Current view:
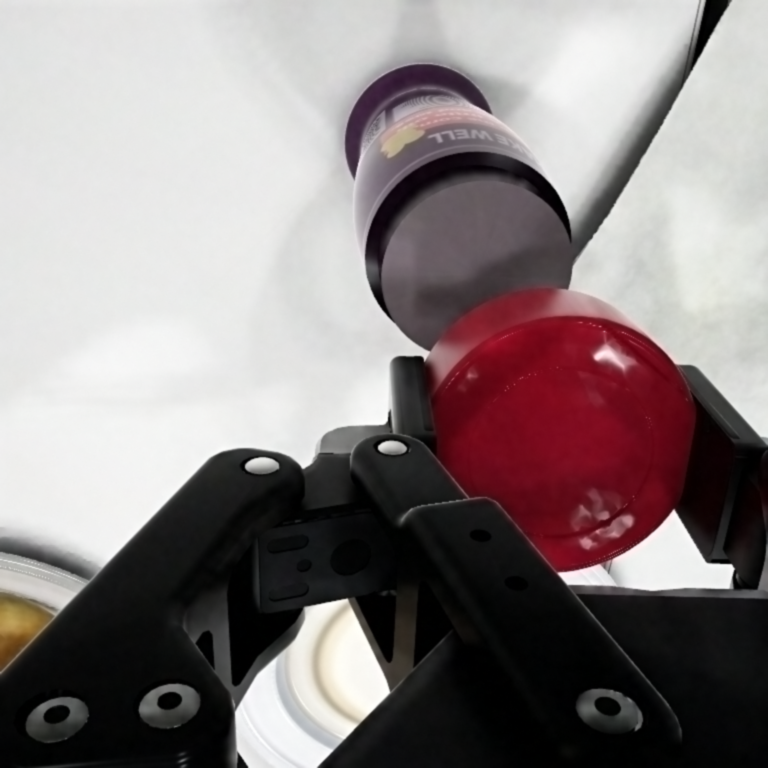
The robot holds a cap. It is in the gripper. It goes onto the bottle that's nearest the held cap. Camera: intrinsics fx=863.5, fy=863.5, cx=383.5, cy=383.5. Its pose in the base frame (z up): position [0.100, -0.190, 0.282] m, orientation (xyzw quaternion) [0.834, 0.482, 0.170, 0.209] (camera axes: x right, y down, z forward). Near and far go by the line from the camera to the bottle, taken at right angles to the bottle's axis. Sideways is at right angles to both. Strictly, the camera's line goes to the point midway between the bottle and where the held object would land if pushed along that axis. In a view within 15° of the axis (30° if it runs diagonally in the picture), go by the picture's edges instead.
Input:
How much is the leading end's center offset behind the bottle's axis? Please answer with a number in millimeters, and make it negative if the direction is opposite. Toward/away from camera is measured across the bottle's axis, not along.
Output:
+17.3

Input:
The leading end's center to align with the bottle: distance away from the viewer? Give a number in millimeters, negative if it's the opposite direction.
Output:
-17.3

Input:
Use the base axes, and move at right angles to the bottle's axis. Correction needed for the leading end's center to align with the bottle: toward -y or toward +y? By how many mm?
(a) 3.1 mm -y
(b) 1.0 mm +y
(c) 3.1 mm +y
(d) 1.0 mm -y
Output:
b

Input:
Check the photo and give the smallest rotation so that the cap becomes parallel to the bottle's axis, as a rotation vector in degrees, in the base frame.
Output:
[2, 11, 0]

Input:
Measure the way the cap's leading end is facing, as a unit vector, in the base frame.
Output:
[0.19, -0.04, -0.98]

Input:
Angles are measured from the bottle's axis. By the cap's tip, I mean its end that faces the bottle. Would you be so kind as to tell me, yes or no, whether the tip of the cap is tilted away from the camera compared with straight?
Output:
Yes

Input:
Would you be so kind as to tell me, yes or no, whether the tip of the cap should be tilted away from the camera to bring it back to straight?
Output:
No
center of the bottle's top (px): (477, 275)
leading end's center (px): (537, 410)
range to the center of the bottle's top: 19.0 cm
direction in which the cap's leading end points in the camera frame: [-0.03, -0.35, 0.94]
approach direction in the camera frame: [-0.08, -0.51, 0.86]
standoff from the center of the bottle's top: 30.8 mm
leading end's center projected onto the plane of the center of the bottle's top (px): (505, 337)
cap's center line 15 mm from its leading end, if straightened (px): (556, 454)
